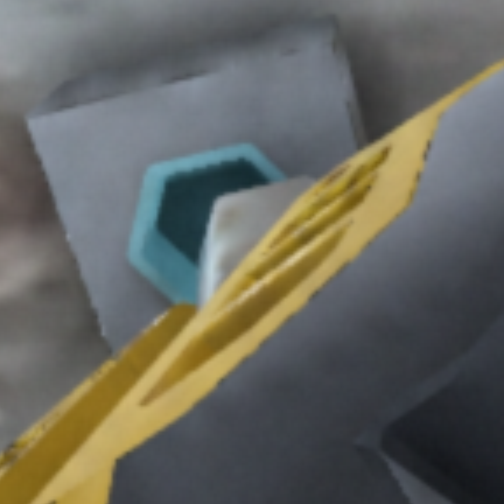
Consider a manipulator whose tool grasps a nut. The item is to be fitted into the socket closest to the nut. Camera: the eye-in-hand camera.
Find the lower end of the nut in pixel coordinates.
[282, 244]

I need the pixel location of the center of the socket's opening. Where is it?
[223, 238]

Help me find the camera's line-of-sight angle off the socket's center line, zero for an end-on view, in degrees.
26

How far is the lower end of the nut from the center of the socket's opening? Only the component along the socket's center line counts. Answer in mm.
5.2 mm

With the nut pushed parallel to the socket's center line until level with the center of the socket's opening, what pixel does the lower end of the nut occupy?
[286, 225]

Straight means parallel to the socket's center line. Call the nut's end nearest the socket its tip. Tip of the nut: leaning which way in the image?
Left

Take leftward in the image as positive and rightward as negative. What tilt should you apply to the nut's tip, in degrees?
-11°

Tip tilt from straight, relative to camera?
15° toward the camera.

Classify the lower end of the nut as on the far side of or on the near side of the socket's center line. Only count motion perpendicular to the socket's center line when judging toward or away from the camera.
Near side

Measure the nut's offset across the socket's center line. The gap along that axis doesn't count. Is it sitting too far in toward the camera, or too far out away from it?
Too far in toward the camera

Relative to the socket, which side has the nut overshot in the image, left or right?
Right

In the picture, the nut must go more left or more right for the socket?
More left
